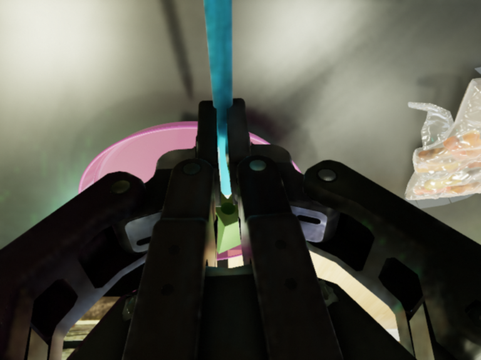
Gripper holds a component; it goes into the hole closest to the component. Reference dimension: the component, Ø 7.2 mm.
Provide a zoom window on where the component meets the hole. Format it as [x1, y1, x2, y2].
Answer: [190, 140, 290, 240]
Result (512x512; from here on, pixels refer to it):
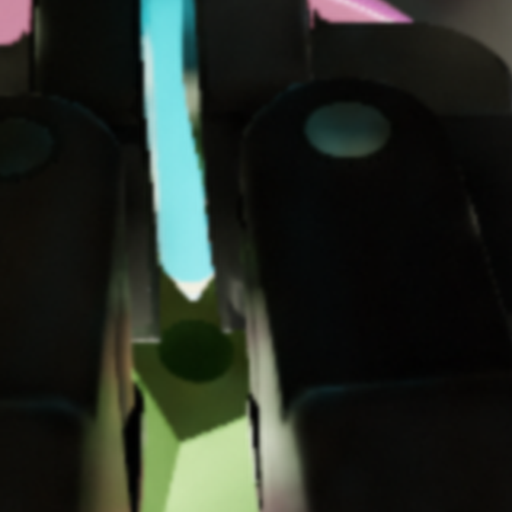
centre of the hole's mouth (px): [196, 351]
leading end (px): [192, 296]
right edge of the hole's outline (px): [233, 359]
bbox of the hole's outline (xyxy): [157, 320, 234, 382]
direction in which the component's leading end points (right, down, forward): [-0.02, 0.39, 0.92]
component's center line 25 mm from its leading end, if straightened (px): [221, 164]
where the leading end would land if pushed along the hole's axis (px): [177, 367]
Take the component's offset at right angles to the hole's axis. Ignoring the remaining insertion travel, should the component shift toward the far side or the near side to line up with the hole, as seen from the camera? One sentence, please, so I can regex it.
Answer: It should shift toward the far side.
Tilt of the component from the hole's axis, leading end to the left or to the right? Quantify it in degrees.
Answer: 5° right
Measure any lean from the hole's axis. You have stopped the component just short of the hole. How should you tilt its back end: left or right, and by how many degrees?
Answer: Right, 5°
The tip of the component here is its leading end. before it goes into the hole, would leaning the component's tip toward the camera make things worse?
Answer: no
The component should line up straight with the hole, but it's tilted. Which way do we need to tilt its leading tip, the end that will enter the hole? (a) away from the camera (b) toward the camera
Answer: b
